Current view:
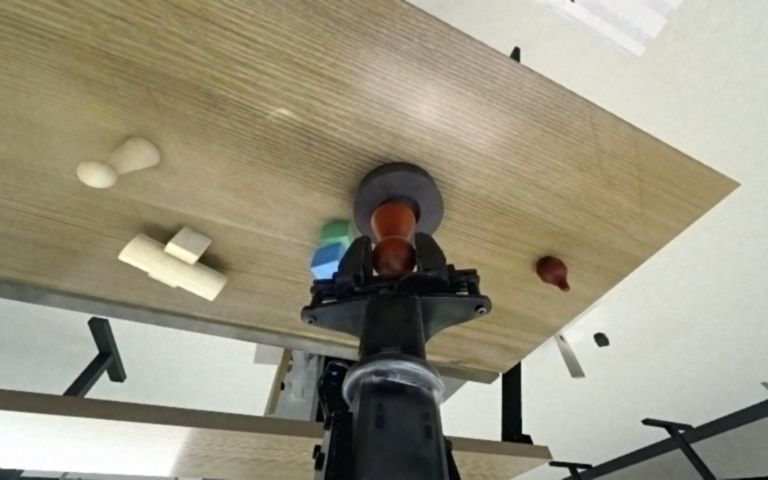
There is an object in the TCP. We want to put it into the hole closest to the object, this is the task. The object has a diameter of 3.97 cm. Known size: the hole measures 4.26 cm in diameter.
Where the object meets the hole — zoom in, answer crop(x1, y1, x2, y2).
crop(300, 150, 440, 290)
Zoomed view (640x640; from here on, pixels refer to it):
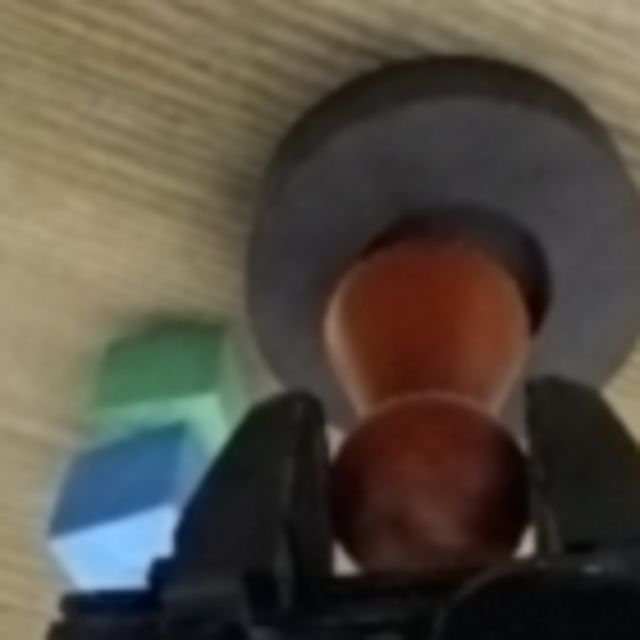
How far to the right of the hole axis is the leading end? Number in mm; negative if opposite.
-6.1
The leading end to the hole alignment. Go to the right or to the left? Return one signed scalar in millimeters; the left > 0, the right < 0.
-6.1
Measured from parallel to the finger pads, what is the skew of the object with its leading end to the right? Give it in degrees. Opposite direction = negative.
0
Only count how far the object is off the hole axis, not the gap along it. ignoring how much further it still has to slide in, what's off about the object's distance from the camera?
it's too close
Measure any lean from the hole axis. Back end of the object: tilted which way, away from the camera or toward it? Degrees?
Toward the camera, 6°
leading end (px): x=427, y=331
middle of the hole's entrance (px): x=451, y=294
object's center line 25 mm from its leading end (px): x=428, y=395
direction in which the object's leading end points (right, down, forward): [0.02, -0.51, 0.86]
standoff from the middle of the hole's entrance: 20.5 mm
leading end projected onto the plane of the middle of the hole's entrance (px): x=420, y=278
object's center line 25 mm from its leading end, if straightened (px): x=436, y=406
